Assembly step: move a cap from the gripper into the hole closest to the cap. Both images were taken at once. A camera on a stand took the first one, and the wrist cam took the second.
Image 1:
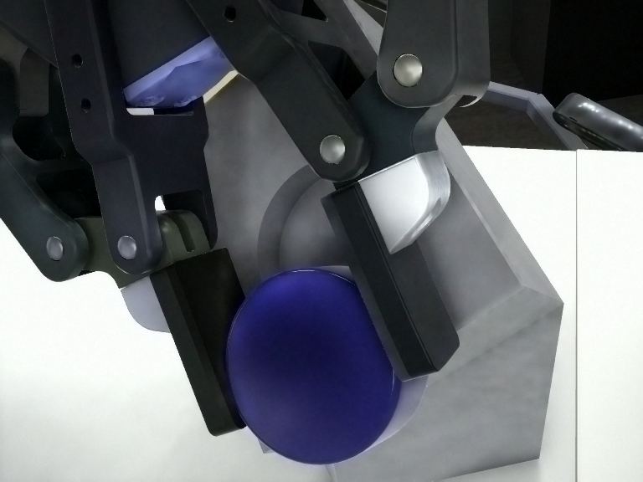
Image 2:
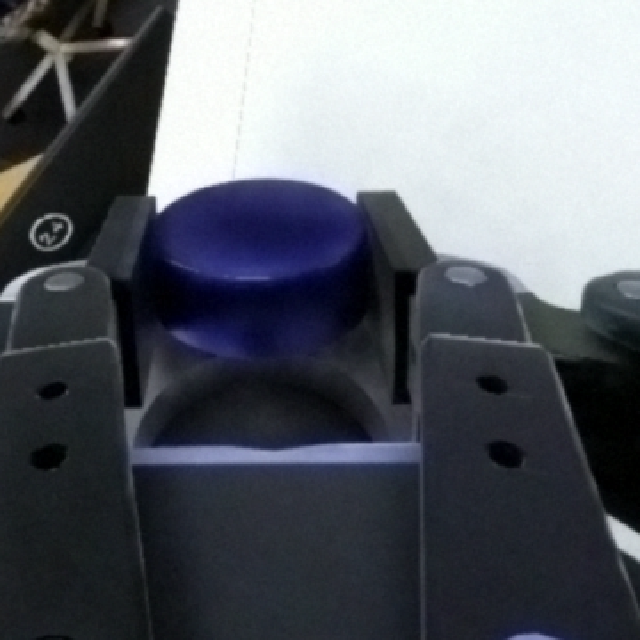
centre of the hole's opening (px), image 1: [330, 240]
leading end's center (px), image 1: [341, 356]
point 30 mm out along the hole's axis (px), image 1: [255, 213]
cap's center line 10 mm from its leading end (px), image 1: [320, 364]
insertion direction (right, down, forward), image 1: [0.52, 0.18, 0.84]
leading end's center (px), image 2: [260, 293]
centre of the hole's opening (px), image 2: [261, 450]
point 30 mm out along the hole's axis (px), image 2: [258, 327]
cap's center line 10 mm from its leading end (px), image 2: [258, 248]
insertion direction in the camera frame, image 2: [0.04, 0.81, 0.58]
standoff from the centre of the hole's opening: 6.1 mm
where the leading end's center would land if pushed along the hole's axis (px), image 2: [260, 315]
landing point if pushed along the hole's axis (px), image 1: [354, 358]

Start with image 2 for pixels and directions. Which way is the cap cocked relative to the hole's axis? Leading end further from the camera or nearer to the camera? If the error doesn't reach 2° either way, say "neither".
nearer

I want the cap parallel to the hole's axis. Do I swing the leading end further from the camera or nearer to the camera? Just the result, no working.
further

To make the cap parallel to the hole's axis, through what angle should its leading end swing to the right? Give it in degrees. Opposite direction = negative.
0

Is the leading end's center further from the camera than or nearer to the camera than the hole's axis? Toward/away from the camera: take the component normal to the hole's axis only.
further

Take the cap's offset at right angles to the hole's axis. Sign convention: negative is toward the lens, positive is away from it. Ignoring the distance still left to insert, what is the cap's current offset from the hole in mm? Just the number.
28.8

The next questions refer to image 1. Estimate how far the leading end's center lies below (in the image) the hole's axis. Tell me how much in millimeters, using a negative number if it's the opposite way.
25.4

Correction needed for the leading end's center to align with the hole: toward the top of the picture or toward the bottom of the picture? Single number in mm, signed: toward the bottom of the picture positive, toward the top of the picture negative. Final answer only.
-25.4
